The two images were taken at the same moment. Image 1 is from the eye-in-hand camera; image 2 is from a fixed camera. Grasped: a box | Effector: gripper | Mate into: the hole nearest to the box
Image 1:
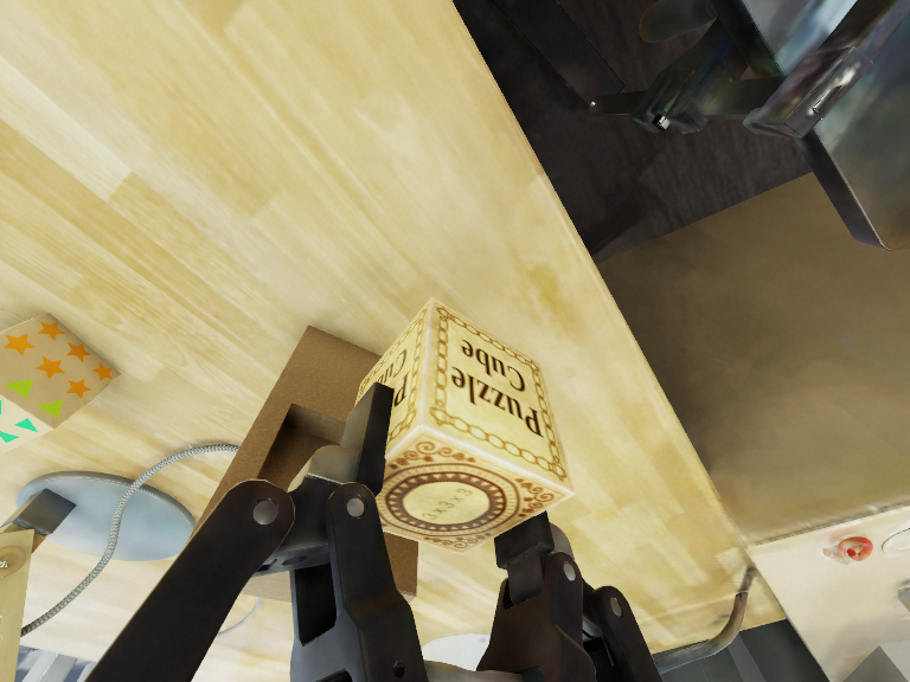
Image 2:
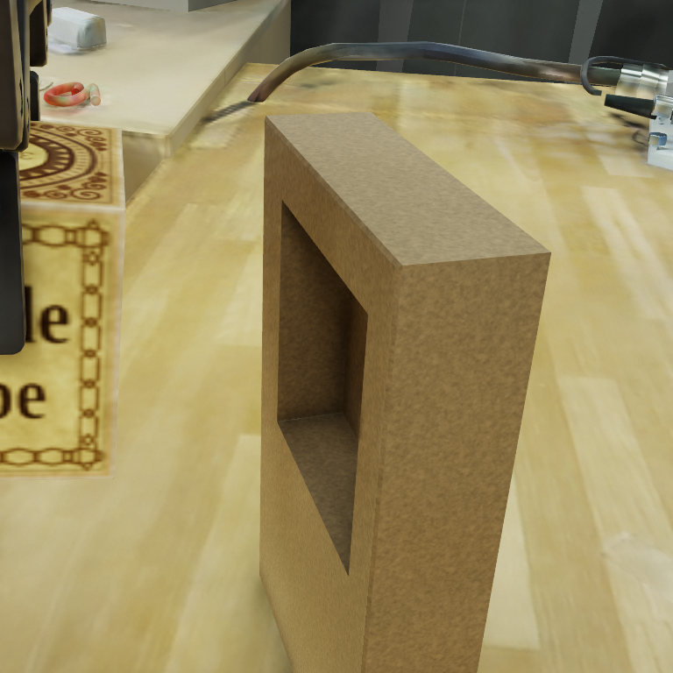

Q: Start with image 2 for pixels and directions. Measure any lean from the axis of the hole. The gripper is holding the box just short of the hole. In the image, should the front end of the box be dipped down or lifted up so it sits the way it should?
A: up

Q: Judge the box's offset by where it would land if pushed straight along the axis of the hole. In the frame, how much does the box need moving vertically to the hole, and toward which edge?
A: 23.6 mm, toward the bottom edge

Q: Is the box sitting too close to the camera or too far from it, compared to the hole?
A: Too far

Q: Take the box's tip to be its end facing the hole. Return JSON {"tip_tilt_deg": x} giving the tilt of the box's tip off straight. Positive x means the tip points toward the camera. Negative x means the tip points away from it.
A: {"tip_tilt_deg": 2}

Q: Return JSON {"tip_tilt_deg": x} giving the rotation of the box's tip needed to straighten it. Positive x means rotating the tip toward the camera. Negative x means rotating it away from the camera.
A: {"tip_tilt_deg": -2}

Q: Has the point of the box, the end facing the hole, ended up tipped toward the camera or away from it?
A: Toward the camera
